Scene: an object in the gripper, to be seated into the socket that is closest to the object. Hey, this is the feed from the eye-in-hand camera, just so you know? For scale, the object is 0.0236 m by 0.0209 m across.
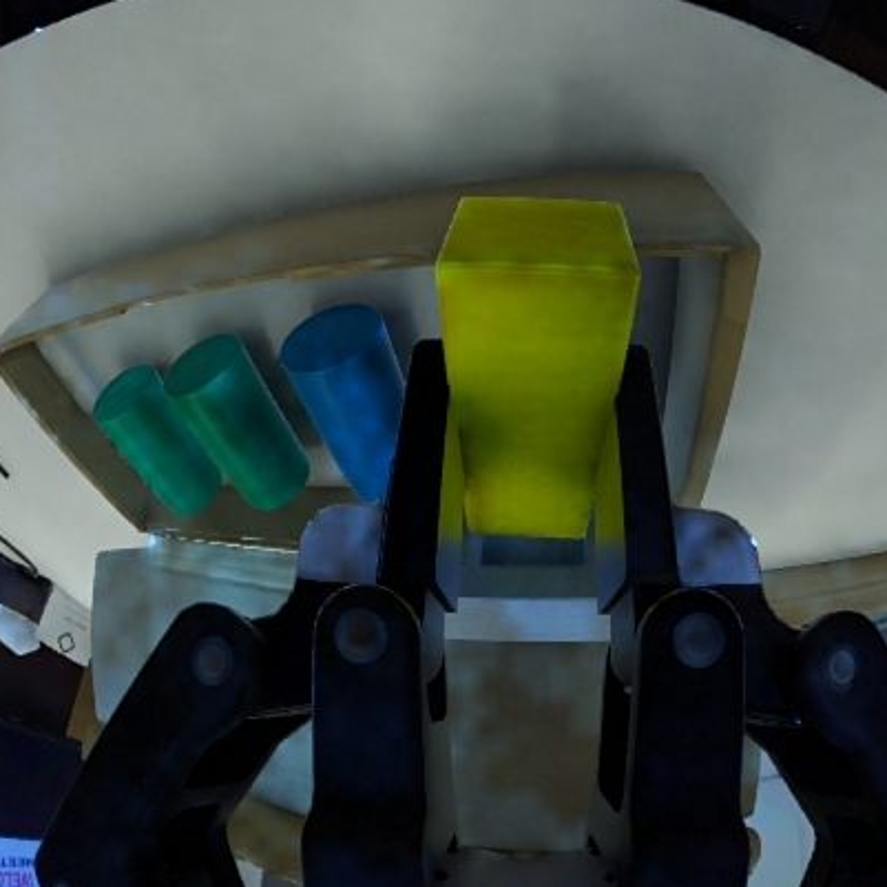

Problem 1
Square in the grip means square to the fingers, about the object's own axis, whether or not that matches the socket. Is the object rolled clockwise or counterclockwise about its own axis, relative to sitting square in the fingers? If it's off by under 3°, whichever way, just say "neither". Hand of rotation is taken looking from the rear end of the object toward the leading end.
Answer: neither
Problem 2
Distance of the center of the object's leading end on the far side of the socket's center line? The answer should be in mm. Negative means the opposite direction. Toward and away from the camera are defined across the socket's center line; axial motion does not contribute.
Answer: -5.4
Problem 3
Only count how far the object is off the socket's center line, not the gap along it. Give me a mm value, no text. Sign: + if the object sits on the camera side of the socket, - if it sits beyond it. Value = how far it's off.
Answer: 5.4
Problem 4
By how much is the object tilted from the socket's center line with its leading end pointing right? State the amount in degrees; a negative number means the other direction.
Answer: -6
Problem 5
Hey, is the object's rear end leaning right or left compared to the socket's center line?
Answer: Right
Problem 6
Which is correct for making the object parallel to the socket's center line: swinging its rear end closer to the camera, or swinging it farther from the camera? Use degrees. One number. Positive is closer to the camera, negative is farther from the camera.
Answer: -2
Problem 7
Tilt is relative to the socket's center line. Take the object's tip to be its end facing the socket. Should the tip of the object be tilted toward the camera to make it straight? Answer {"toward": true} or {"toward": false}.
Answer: {"toward": true}
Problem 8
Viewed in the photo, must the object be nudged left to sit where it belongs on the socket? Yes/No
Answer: Yes
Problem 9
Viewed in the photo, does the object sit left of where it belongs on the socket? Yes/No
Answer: No
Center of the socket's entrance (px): (528, 519)
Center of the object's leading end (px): (528, 495)
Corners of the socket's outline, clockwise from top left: (477, 479), (584, 476), (586, 564), (466, 565)
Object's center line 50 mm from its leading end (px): (537, 292)
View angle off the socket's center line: 32°
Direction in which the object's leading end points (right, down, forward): [-0.01, 0.67, 0.74]
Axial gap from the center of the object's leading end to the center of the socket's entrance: 18.2 mm
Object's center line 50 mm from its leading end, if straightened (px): (497, 290)
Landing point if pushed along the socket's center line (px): (534, 537)
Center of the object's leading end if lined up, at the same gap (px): (521, 475)
